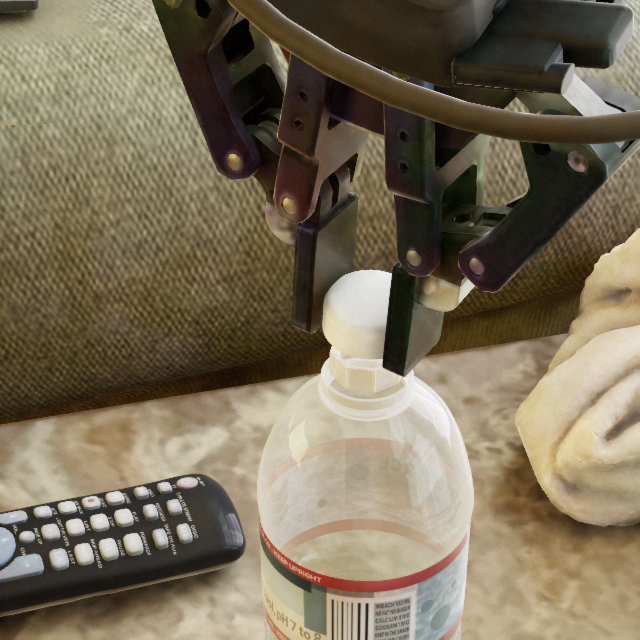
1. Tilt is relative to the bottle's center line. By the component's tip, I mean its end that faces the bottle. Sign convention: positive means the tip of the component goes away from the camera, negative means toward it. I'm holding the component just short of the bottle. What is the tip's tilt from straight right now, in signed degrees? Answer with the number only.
7
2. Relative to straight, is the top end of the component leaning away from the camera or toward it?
It leans 7 degrees toward the camera.
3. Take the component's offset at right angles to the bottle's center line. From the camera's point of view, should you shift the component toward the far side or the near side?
The near side
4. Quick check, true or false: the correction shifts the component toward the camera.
True
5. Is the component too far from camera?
Yes
